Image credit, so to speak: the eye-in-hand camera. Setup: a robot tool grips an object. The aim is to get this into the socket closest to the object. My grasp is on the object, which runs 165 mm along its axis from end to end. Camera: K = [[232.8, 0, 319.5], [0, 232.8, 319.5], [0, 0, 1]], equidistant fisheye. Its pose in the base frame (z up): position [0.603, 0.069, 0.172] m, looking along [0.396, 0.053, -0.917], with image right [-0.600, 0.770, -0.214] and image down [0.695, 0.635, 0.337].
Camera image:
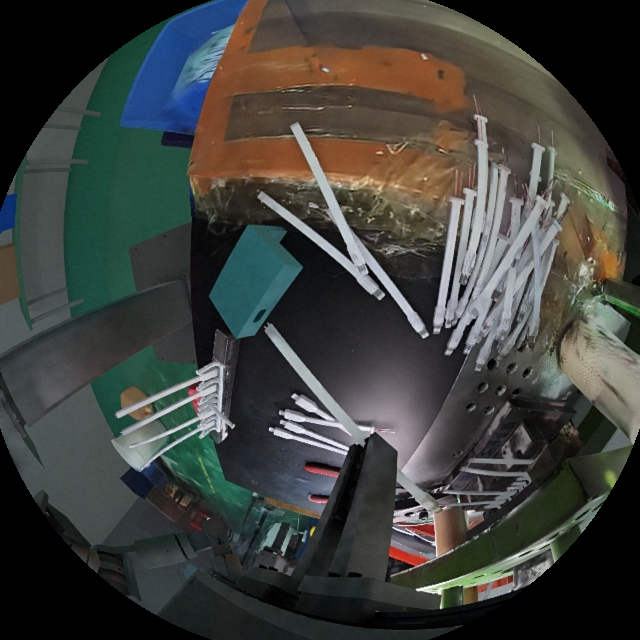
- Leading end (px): (266, 324)
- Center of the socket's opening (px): (259, 316)
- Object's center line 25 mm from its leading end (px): (293, 357)
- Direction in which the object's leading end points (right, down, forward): [-0.66, -0.73, 0.20]
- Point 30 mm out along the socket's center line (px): (290, 355)
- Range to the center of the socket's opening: 13.7 cm
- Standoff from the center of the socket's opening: 6.0 mm
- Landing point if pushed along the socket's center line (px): (260, 317)
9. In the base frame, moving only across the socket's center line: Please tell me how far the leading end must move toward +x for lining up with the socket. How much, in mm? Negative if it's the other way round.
-1.2
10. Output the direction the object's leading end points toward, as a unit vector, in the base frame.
[-0.03, -0.96, -0.29]
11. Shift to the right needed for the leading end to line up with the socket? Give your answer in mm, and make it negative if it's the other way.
0.0
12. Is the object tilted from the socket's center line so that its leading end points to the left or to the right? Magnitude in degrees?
1 degree left
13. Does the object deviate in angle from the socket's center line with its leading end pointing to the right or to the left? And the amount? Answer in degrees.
1 degree left
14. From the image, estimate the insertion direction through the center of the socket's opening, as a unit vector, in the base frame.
[0.00, -0.93, -0.37]
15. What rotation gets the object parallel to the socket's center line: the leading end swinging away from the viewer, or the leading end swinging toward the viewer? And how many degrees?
5 degrees away
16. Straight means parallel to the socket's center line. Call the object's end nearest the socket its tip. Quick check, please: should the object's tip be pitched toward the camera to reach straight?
No
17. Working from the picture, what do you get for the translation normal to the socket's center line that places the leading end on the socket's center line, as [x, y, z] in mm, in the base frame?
[-1.2, -0.6, 1.6]
